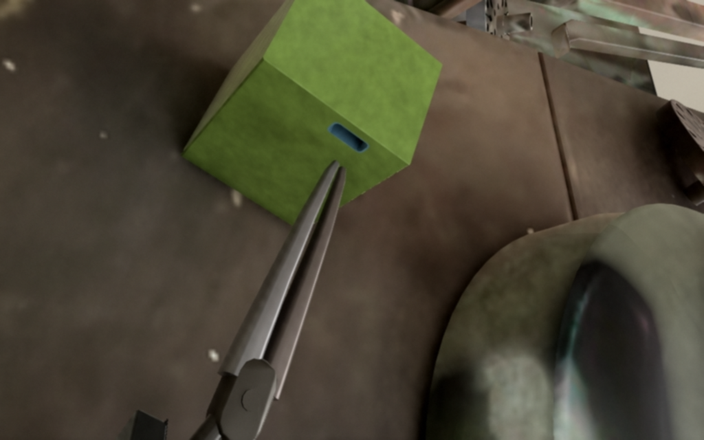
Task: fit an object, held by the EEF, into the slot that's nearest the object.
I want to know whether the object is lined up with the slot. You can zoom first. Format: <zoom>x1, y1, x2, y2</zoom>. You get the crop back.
<zoom>250, 50, 450, 250</zoom>
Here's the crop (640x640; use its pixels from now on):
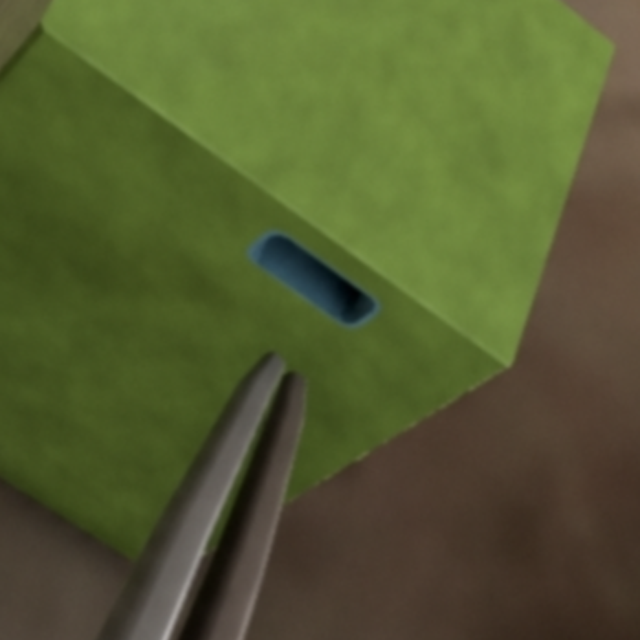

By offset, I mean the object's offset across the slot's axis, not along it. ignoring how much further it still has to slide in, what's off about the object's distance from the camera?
it's too far

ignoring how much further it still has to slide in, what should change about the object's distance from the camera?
make it closer

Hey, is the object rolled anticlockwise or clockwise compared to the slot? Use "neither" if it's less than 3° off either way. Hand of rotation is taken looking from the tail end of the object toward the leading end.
Clockwise

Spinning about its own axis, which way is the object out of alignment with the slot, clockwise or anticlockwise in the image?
It's out clockwise.

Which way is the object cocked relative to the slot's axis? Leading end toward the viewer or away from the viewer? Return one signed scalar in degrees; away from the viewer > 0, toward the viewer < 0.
-2

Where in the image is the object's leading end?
(284, 367)

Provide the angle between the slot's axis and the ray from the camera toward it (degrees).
51°

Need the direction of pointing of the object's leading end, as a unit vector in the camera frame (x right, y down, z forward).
[0.30, -0.81, 0.50]

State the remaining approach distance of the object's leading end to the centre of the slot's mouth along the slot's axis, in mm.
6.3 mm

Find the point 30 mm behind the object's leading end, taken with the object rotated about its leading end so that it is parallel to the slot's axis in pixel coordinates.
(194, 590)

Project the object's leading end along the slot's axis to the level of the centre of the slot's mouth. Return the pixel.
(302, 324)
